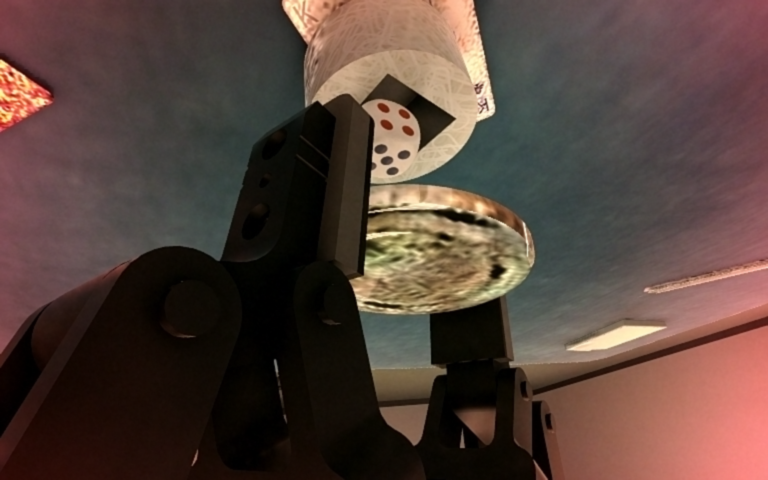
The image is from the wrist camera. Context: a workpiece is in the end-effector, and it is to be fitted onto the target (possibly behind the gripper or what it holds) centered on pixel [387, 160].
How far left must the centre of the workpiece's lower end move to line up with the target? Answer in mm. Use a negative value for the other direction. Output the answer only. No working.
-0.1

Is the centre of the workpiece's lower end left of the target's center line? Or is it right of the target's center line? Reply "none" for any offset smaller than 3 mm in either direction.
none

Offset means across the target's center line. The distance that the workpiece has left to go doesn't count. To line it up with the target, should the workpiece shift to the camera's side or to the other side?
the other side

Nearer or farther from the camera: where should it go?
farther

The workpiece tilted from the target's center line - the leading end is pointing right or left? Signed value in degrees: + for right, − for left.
9

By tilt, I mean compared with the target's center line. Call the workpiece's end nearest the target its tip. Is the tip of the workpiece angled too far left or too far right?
Too far right

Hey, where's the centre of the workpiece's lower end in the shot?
(404, 259)

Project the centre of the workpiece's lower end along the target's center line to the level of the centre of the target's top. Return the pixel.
(385, 151)

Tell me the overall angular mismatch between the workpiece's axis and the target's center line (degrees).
9 deg
